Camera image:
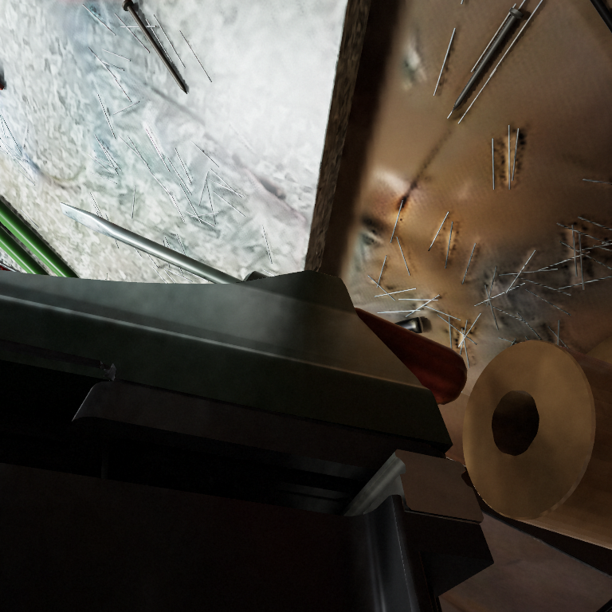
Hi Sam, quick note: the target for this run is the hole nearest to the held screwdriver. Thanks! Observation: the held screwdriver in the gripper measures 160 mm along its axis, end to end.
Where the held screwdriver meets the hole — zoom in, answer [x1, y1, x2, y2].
[380, 240, 610, 470]
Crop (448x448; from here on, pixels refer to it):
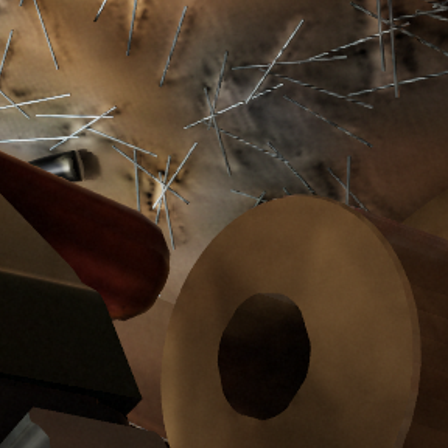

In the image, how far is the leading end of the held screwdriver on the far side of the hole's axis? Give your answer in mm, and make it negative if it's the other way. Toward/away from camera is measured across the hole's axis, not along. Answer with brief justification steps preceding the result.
Leading end at (156, 282), hole at (260, 353)
Gap along the axis ≈ 17.5 mm
Pushed straight in, it lands at (244, 312)
Its miss has a component of 25.8 px further from the camera
Scale that way ≈ 4.0 px/mm
Offset = 25.8 / 4.0 = 6.4 mm
So: +6.4

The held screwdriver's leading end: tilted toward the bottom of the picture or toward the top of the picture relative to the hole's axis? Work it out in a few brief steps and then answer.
Leading end at (156, 282)
20 mm back along its center line: (51, 235)
If it were straight, that would be at (52, 247)
The difference has a component of 11.2 px toward the top of the picture
At about 5.62 px/mm, that's 11.2 / 5.62 = 2.0 mm
Its tail end leans asin(2.0 / 20) = 6° that way, so its leading end points toward the bottom of the picture
So: down

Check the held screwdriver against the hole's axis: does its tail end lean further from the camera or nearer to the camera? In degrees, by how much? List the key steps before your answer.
Leading end at (156, 282)
20 mm back along its center line: (51, 235)
If it were straight, that would be at (52, 247)
The difference has a component of 6.2 px further from the camera
At about 2.2 px/mm, that's 6.2 / 2.2 = 2.8 mm
Its tail end leans asin(2.8 / 20) = 8° that way, so its leading end points nearer to the camera
So: 8 deg further
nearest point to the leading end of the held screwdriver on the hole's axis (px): (166, 322)
